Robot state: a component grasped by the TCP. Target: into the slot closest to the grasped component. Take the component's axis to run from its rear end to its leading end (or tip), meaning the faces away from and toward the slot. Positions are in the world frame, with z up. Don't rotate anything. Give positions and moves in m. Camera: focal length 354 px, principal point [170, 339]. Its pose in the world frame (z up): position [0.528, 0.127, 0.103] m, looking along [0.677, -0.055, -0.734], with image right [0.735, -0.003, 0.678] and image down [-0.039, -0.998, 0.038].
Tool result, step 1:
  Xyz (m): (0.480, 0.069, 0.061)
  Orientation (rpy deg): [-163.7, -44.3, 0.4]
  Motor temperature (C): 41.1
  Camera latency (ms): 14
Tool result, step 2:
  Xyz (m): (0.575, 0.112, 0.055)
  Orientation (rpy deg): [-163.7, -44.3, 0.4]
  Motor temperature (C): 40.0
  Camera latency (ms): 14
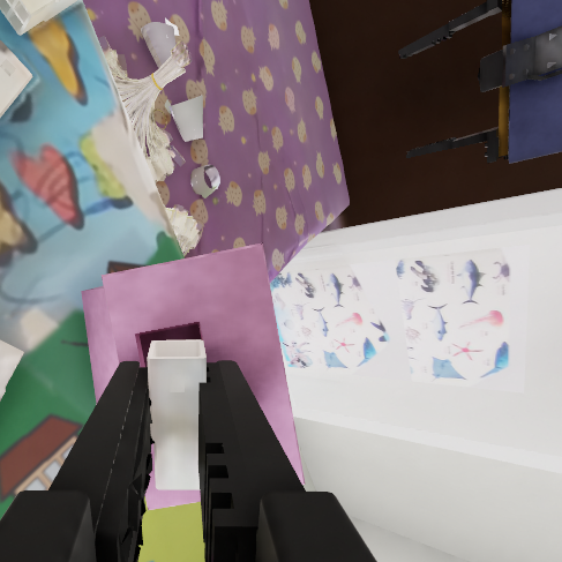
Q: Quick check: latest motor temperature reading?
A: 40.0 C

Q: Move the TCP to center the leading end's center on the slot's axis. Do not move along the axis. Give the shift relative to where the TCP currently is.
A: (0.000, 0.000, 0.000)

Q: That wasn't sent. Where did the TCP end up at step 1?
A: (0.480, 0.069, 0.061)
